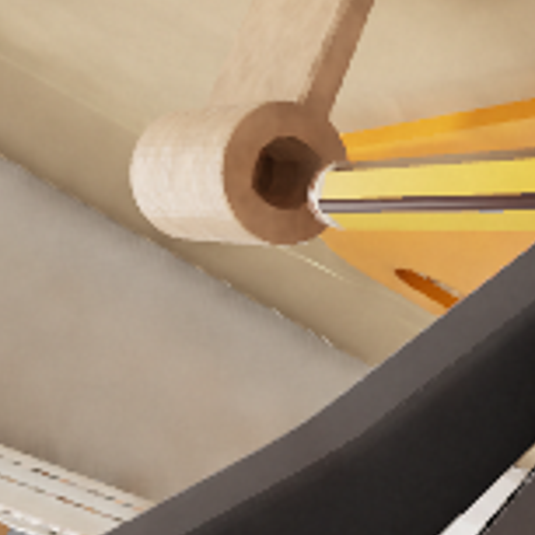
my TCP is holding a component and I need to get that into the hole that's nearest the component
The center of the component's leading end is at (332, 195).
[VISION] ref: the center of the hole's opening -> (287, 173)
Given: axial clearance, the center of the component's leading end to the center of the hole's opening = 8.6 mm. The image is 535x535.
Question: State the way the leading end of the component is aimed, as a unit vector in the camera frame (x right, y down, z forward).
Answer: [-0.46, -0.02, 0.89]
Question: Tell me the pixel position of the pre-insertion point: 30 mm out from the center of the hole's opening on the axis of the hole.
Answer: (442, 172)
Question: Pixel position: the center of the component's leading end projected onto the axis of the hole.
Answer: (326, 173)
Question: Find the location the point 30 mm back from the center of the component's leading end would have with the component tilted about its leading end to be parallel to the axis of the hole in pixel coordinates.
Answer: (504, 199)
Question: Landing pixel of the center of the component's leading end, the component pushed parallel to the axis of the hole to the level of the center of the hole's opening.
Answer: (293, 194)
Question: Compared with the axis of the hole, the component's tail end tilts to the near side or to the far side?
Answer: near side
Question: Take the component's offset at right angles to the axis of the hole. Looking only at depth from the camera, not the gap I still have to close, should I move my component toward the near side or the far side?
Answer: Toward the near side.
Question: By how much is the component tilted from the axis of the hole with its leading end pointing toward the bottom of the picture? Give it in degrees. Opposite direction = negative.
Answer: +1
